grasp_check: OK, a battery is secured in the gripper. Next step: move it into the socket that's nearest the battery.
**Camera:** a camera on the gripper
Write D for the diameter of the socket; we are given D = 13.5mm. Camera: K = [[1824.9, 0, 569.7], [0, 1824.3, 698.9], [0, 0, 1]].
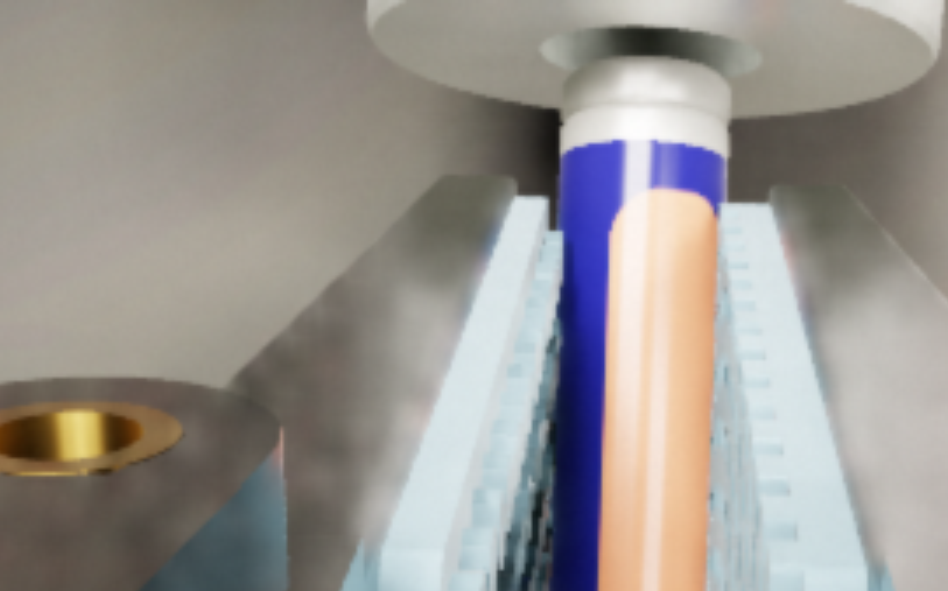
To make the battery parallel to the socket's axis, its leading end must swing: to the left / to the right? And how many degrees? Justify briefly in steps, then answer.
Leading end at (646, 64)
30 mm back along its center line: (629, 554)
If it were straight, that would be at (619, 555)
The difference has a component of 10.1 px to the right
At about 16.07 px/mm, that's 10.1 / 16.07 = 0.6 mm
Its rear end leans asin(0.6 / 30) = 1° that way, so its leading end points to the left
Answer: Right, 1°
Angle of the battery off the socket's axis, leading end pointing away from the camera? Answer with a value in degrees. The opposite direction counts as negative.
+4
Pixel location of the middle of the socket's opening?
(650, 56)
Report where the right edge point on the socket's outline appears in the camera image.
(761, 61)
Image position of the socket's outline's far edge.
(649, 82)
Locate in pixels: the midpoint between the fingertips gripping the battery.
(635, 386)
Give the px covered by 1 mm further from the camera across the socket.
4.2
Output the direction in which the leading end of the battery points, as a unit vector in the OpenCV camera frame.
[0.03, -1.00, -0.03]
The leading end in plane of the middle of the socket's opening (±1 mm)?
Yes
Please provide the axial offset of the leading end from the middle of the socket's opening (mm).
0.5 mm
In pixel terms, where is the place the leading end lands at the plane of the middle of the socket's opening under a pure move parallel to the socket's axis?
(647, 55)
